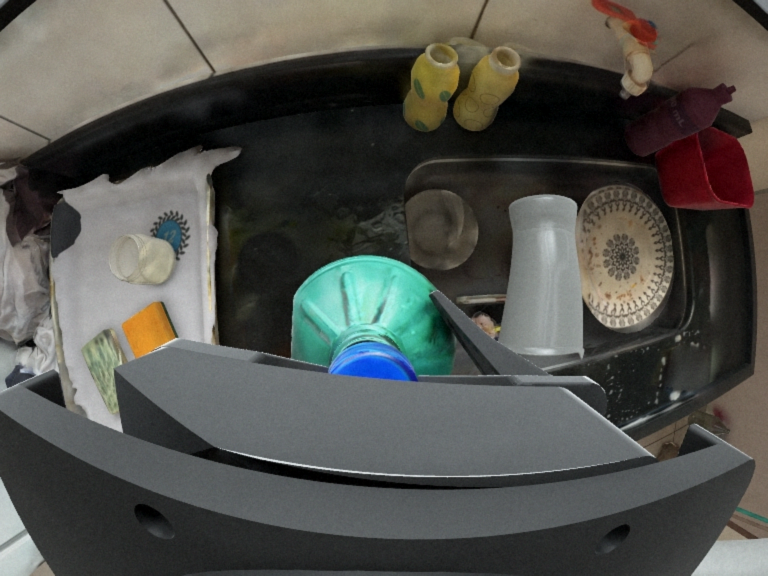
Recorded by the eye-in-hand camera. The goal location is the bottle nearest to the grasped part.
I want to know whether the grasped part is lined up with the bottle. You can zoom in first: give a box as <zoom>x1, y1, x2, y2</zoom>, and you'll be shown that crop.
<zoom>280, 300, 450, 470</zoom>
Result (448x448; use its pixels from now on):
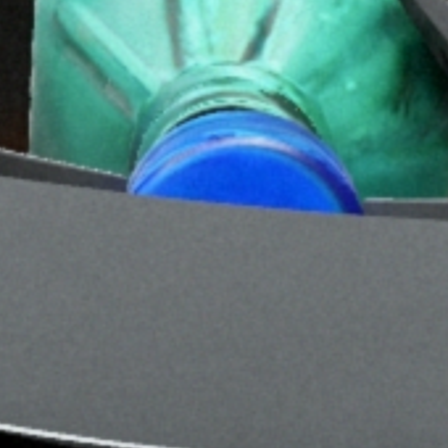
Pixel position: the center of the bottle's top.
(232, 193)
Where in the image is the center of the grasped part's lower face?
(240, 228)
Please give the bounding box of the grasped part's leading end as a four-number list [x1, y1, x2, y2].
[121, 110, 359, 340]
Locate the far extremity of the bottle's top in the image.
(235, 279)
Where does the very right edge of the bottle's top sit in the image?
(325, 190)
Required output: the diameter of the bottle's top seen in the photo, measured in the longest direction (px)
185 px
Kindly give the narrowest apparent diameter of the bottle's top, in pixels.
176 px
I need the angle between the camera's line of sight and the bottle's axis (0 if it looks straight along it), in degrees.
14.5°
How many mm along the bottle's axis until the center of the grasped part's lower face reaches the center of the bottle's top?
Hard to tell from nearly end-on: about 0 to 12 mm. A side view would help.
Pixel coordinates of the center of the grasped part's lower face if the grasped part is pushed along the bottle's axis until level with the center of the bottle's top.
(240, 222)
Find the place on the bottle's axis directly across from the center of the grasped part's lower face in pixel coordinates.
(232, 198)
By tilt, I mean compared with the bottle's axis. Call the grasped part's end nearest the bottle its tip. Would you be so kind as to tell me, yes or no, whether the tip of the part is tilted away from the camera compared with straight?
Yes
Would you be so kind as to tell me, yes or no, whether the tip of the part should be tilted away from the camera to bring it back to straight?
No
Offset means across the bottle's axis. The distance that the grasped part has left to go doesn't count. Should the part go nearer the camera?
Yes
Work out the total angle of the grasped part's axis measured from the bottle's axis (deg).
5.0°
